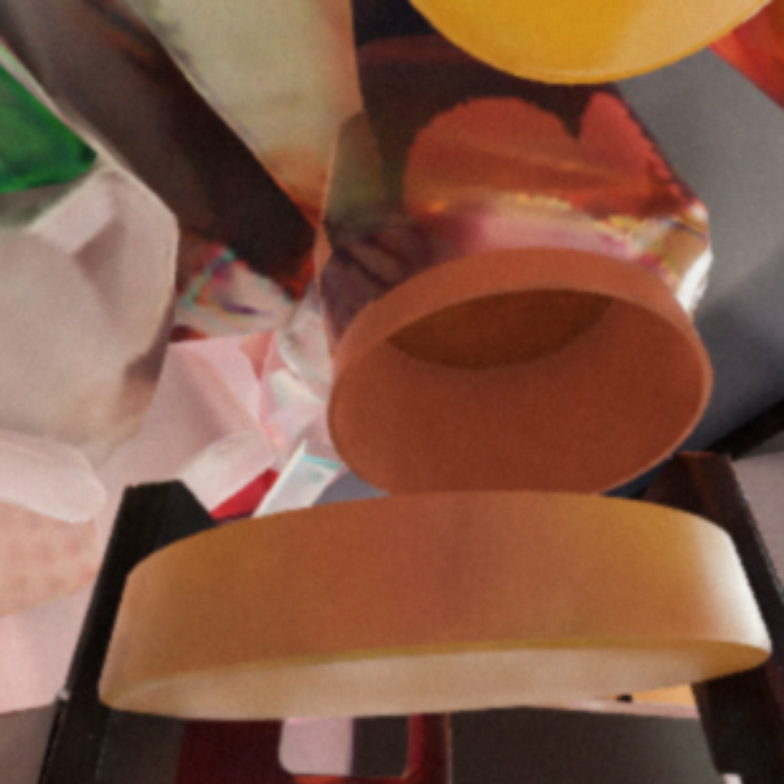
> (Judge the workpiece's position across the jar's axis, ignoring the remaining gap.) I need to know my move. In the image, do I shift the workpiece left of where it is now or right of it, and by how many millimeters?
Right of it, 16.5 mm

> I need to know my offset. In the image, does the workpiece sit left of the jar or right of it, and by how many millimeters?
Left of it, 16.5 mm

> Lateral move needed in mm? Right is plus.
16.5 mm

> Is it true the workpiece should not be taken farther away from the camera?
No

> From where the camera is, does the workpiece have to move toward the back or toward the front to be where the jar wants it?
back

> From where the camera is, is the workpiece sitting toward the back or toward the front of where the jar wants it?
front

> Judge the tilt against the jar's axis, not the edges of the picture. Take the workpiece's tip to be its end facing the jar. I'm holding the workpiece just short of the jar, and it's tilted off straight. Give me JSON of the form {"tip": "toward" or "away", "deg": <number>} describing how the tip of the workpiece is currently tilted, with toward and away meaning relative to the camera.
{"tip": "toward", "deg": 7}

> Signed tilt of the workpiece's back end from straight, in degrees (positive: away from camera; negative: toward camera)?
+7°

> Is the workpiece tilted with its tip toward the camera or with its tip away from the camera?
It's tilted 7° with its tip toward the camera.
